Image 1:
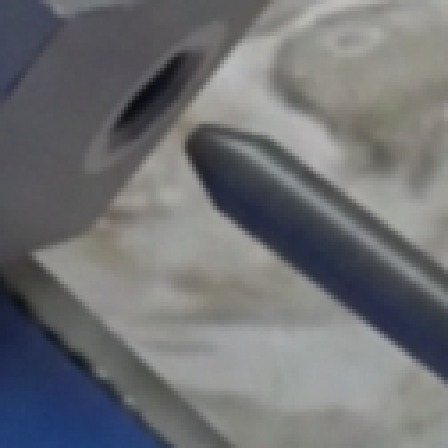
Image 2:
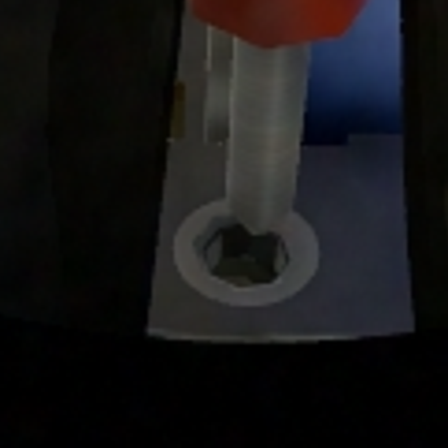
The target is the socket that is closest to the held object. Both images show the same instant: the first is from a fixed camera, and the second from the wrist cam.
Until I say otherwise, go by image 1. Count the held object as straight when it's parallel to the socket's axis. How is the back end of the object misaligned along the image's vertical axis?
Tilted up
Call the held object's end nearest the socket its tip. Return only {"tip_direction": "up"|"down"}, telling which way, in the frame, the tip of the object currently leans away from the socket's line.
{"tip_direction": "down"}
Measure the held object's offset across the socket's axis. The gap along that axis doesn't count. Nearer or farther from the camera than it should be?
nearer
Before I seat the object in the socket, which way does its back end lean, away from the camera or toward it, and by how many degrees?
Toward the camera, by 2 degrees.
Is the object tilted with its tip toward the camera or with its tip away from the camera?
It's tilted 2° with its tip away from the camera.
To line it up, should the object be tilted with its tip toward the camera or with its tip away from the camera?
Tilt it 2° with its tip toward the camera.
